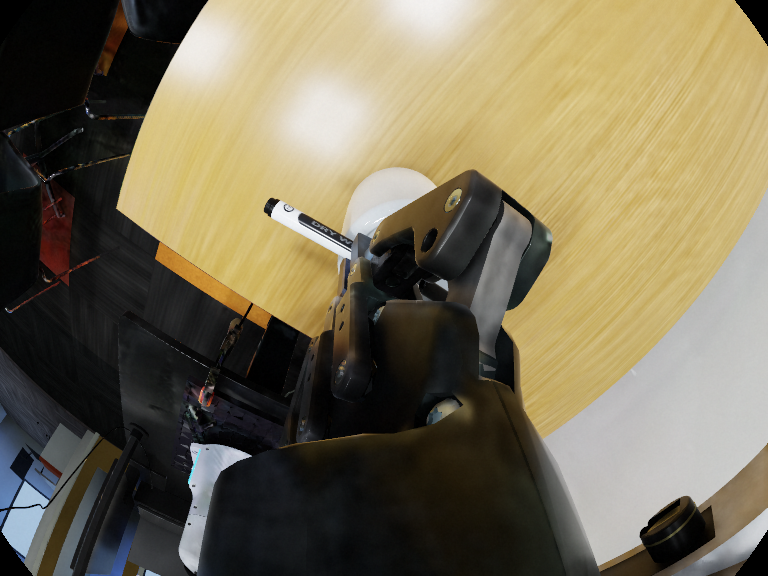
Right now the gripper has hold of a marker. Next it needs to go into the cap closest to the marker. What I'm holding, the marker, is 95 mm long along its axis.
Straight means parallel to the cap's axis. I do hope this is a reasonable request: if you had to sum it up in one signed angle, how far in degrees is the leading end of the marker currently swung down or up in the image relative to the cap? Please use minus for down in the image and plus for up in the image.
+1.8°

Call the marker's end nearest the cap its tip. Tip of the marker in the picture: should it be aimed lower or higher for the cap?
lower

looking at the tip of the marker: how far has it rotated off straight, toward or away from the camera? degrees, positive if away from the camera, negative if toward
-6.3°

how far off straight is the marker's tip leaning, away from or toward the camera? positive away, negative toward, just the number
-6.3°

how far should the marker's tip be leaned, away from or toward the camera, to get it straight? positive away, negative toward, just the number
+6.3°

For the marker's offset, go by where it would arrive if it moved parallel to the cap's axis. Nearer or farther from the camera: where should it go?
farther

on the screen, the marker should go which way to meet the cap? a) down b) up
b

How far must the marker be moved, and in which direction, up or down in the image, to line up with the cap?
3 mm up
